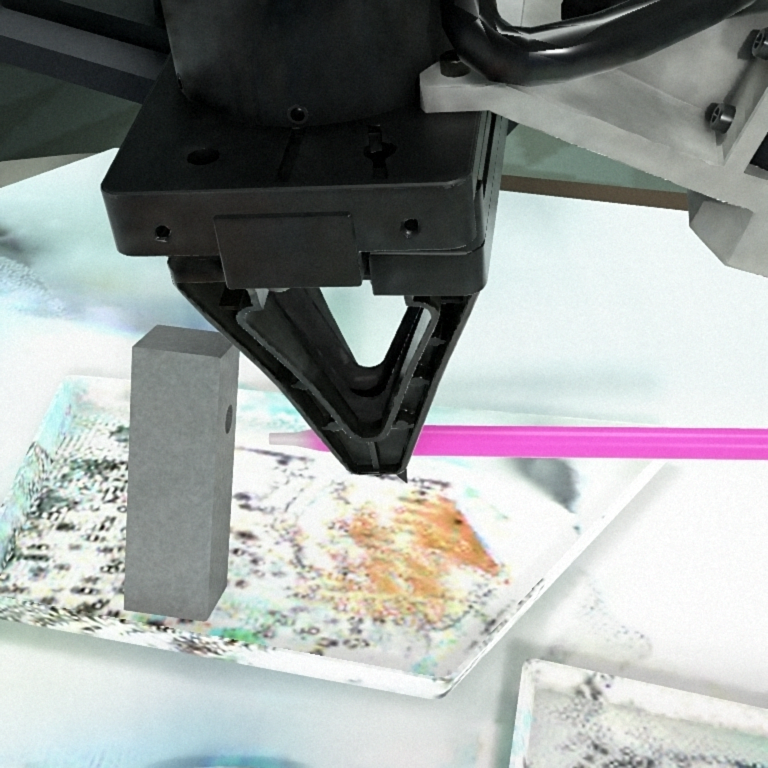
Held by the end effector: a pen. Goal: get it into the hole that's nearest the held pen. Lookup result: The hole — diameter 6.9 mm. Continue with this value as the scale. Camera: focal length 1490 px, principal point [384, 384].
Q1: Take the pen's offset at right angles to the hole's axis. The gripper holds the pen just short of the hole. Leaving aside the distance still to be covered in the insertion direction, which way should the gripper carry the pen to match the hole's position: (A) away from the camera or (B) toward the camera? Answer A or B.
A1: B

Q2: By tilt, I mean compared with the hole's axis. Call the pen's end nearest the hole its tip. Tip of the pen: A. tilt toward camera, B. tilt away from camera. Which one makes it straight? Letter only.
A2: A

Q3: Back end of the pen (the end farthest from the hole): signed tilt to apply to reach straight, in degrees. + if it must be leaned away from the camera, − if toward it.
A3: 2°

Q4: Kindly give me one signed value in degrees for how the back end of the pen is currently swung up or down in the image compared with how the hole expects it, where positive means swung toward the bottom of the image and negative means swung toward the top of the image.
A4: -7°

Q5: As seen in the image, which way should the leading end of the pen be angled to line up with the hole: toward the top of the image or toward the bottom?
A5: top

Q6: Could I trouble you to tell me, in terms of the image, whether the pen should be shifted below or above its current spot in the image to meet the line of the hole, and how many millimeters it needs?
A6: Above, 3.3 mm
